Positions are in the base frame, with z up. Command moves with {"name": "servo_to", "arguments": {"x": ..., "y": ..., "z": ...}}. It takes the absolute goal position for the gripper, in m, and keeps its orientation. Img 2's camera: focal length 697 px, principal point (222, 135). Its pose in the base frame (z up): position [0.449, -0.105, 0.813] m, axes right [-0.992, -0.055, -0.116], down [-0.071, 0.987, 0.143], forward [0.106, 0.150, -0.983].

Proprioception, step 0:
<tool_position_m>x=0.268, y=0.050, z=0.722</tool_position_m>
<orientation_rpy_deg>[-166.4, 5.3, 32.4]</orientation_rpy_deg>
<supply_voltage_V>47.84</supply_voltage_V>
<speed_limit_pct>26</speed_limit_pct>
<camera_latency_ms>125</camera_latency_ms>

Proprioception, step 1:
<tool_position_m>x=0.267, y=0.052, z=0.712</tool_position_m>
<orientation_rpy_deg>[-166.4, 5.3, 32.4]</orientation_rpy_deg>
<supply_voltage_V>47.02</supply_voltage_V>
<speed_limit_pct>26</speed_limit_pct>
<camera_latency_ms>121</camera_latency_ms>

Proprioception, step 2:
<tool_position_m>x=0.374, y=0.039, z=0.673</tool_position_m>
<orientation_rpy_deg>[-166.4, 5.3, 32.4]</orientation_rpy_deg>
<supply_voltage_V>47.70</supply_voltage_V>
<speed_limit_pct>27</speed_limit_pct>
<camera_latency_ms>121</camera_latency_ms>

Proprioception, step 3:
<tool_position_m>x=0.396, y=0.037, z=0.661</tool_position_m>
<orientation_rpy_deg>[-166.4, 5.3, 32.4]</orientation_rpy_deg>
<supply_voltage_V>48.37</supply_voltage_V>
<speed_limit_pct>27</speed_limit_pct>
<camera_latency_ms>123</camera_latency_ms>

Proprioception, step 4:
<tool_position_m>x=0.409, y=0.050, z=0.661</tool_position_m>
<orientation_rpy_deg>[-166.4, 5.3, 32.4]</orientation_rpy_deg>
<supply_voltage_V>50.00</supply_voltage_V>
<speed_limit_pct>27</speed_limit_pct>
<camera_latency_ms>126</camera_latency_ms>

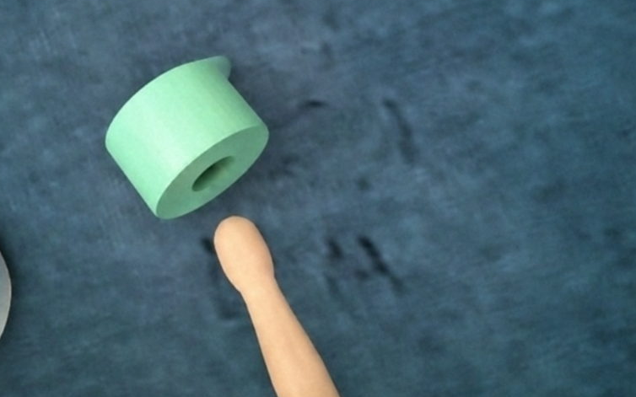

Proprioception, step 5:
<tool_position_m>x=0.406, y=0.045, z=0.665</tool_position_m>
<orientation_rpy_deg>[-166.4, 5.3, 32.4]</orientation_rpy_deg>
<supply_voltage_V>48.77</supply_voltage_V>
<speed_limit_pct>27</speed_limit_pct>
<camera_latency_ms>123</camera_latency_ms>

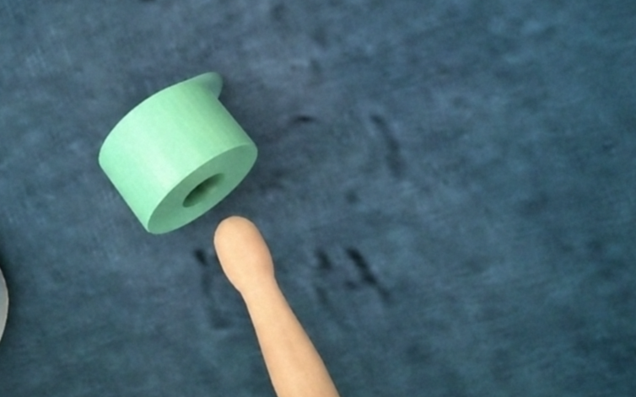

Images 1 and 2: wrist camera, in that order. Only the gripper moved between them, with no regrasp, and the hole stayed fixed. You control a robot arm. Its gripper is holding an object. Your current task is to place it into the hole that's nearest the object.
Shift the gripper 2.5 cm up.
{"name": "servo_to", "arguments": {"x": 0.406, "y": 0.045, "z": 0.690}}
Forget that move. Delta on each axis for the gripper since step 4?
x=-0.003, y=-0.005, z=0.004
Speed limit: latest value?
27%
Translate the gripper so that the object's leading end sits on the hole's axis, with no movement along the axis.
{"name": "servo_to", "arguments": {"x": 0.406, "y": 0.044, "z": 0.668}}
